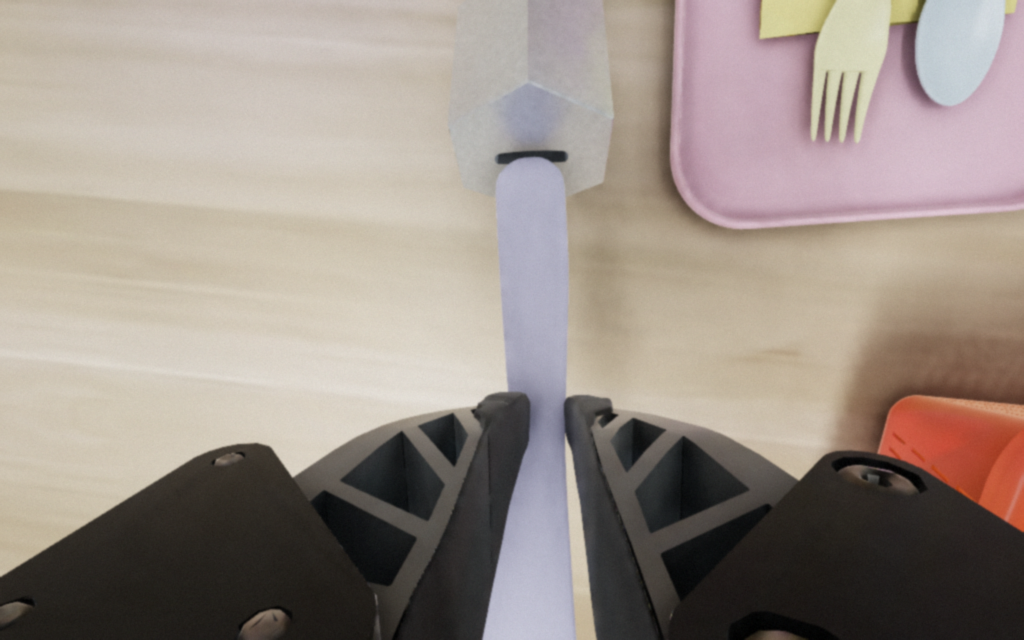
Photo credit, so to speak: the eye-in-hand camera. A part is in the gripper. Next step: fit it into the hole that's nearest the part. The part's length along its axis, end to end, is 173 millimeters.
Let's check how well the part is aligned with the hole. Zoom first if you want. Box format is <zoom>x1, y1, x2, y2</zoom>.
<zoom>350, 90, 650, 390</zoom>
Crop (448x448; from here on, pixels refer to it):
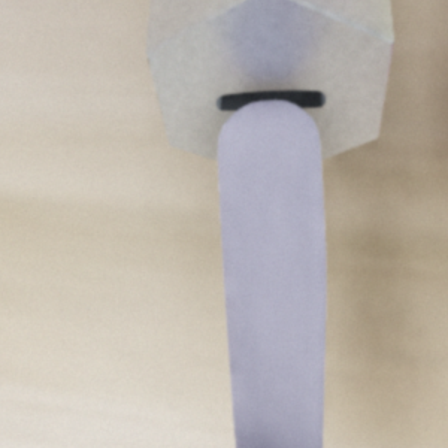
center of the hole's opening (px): (270, 100)
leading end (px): (269, 102)
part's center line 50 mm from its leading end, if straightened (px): (270, 334)
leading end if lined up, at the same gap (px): (270, 111)
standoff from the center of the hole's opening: 3 mm
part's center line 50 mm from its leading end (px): (270, 333)
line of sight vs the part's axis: 48 deg

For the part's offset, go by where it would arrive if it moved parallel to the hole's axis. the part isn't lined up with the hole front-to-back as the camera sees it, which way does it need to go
back, away from the camera

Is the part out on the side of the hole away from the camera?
No
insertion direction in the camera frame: [0.01, -0.92, 0.39]
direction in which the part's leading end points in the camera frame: [0.01, -0.92, 0.39]
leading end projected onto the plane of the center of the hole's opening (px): (269, 91)
